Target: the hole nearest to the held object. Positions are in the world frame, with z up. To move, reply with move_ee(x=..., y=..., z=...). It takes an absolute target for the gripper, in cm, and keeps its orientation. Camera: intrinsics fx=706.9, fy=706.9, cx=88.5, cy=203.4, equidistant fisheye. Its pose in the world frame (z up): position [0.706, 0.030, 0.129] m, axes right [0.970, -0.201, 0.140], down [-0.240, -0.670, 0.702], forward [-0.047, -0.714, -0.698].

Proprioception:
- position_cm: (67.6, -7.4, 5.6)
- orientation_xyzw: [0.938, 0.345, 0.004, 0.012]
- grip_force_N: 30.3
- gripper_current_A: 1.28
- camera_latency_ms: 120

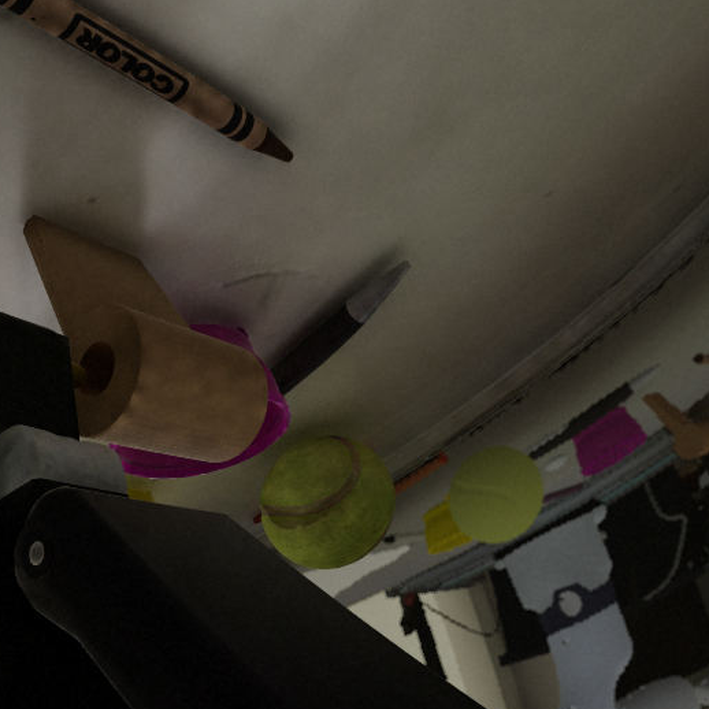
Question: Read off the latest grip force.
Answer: 30.3 N
